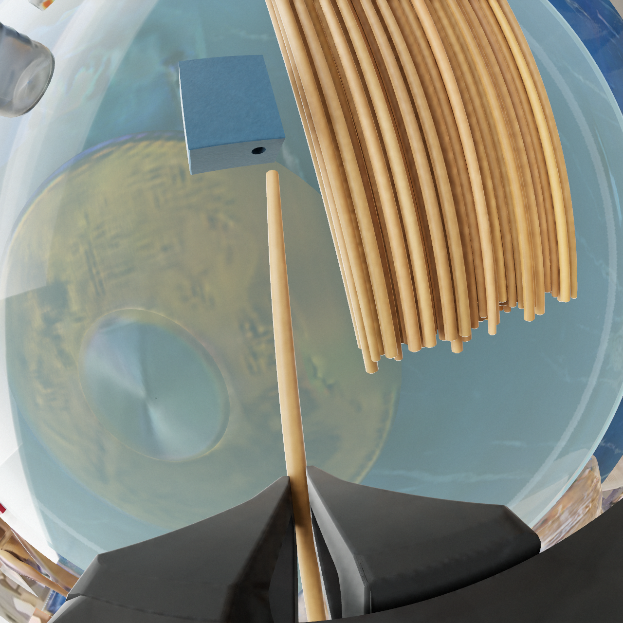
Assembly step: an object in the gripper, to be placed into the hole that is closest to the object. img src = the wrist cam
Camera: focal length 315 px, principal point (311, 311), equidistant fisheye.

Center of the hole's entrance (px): (258, 150)
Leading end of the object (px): (272, 172)
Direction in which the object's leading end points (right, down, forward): [-0.10, -0.96, 0.26]
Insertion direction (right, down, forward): [-0.24, -0.97, -0.04]
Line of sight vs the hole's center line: 61°
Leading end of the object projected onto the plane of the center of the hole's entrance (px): (265, 143)

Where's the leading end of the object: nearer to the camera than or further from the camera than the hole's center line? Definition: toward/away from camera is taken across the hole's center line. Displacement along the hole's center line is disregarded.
Nearer

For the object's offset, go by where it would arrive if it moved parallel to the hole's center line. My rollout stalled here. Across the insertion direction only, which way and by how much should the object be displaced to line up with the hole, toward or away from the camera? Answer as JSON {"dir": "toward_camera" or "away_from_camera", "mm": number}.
{"dir": "away_from_camera", "mm": 5}

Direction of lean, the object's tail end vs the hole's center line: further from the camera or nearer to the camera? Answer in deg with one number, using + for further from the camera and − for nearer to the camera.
-17

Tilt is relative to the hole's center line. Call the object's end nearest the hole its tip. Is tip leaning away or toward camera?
away

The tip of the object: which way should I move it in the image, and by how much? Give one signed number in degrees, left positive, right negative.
8°

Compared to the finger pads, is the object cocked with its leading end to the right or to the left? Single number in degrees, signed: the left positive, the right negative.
1
